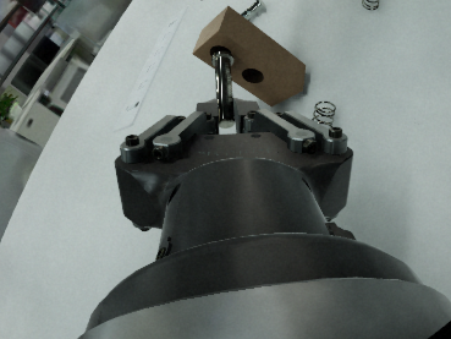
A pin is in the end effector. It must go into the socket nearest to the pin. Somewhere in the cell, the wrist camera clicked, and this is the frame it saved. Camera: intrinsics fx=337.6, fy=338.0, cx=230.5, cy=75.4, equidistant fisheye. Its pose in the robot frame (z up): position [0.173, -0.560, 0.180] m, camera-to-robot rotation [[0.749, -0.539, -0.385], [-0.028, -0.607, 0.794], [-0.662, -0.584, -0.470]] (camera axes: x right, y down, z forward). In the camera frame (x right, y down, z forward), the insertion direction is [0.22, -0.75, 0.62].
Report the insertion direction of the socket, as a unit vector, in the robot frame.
[0.33, 0.94, 0.00]
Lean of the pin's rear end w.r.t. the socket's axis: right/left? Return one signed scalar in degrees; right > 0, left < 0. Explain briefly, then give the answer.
Leading end at (222,58)
50 mm back along its center line: (225,114)
If it were straight, that would be at (204,111)
The difference has a component of 20.3 px right
At about 1.49 px/mm, that's 20.3 / 1.49 = 13.6 mm
Its rear end leans asin(13.6 / 50) = 16° that way, so its leading end points left
So: 16
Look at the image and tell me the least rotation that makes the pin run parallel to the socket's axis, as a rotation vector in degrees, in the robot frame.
[-11, 4, -11]
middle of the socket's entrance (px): (221,54)
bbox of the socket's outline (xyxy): [209, 45, 232, 62]
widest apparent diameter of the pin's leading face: 22 px
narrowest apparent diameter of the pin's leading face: 15 px
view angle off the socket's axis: 49°
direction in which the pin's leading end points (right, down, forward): [-0.06, -0.78, 0.62]
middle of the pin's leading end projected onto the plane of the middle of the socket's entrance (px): (223,54)
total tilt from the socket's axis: 16°
